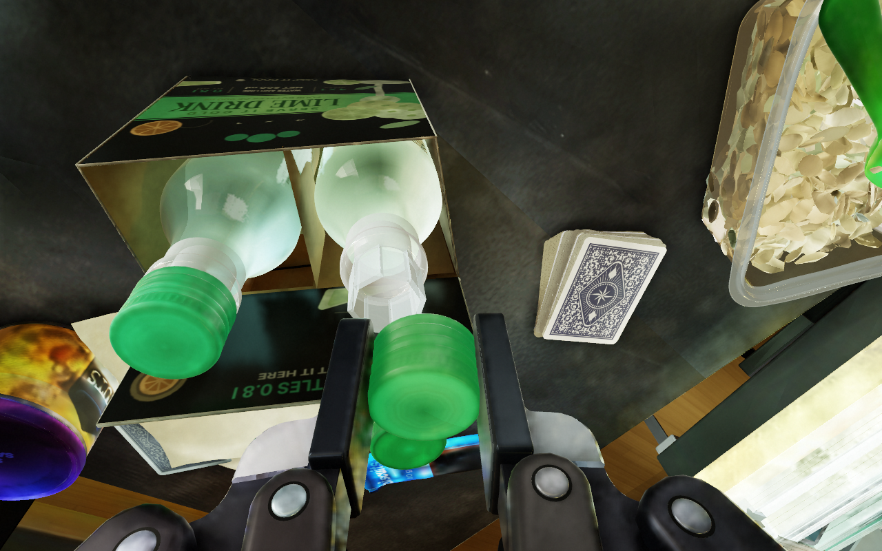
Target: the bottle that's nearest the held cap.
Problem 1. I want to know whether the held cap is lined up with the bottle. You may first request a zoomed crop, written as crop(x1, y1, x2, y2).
crop(310, 210, 530, 430)
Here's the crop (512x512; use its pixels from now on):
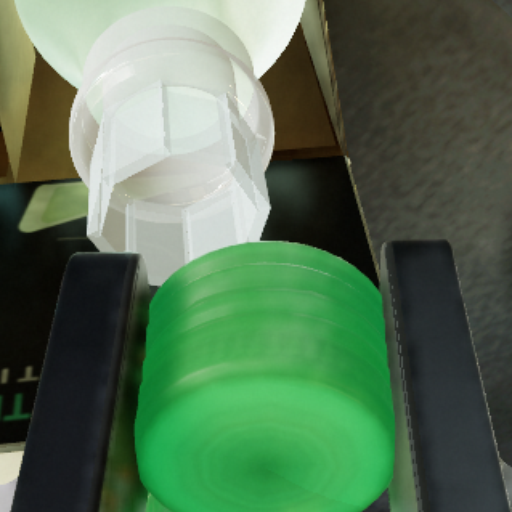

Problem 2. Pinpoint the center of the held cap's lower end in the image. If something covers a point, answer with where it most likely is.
x=268, y=322

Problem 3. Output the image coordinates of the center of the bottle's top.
x=178, y=221

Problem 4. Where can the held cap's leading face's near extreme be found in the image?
x=259, y=231

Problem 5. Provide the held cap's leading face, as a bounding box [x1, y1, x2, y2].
[148, 231, 387, 402]

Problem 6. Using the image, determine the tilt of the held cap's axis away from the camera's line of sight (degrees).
45°

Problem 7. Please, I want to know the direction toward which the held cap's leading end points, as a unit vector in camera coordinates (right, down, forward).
[-0.02, -0.59, 0.81]

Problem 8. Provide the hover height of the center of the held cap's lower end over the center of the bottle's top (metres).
0.0119 m

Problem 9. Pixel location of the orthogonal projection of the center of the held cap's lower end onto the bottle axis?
x=183, y=292

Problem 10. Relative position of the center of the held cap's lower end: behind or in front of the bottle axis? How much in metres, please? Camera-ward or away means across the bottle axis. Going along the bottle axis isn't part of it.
Behind, 0.0055 m

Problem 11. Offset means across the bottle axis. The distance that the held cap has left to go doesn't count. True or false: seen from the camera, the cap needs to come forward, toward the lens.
True

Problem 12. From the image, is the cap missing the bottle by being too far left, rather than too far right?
No

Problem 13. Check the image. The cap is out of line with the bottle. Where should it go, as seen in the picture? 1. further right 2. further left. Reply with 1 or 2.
2

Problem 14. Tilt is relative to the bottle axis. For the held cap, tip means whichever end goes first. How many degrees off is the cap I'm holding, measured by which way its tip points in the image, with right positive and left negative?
7°

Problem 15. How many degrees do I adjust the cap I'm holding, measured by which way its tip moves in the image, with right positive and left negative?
-7°
